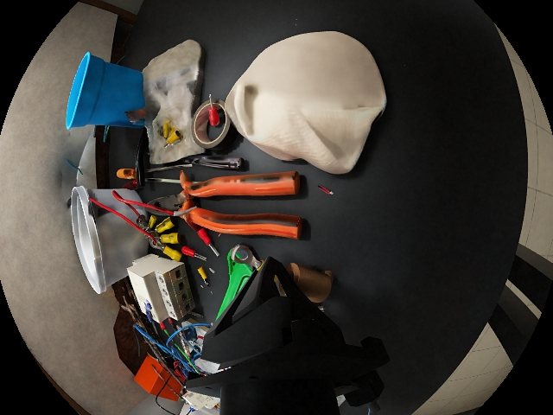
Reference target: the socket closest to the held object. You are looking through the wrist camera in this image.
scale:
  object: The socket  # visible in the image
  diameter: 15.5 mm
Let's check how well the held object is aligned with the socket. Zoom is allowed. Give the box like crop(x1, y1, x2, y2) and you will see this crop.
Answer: crop(220, 230, 320, 330)
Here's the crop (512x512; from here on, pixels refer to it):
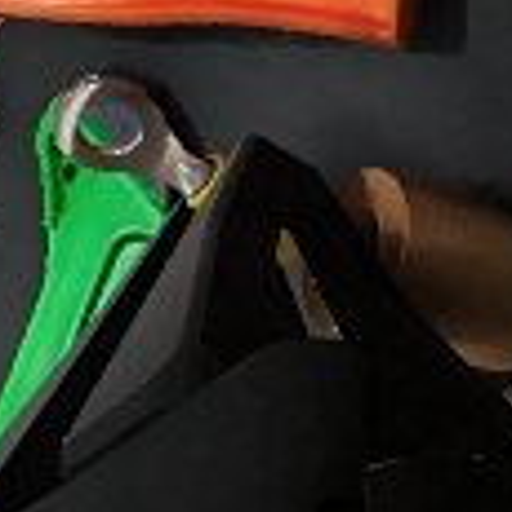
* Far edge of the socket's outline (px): (327, 242)

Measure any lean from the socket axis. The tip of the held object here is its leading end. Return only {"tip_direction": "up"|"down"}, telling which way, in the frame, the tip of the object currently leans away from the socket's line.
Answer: {"tip_direction": "down"}

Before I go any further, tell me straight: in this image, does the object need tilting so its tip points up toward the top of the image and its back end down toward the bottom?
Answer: Yes
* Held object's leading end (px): (296, 230)
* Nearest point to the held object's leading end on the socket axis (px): (302, 235)
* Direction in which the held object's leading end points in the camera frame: [0.76, 0.56, 0.32]
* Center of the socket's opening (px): (350, 249)
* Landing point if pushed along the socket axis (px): (343, 244)
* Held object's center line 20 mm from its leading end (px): (196, 176)
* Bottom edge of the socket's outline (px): (336, 294)

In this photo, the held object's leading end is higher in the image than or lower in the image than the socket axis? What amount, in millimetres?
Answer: 0 mm
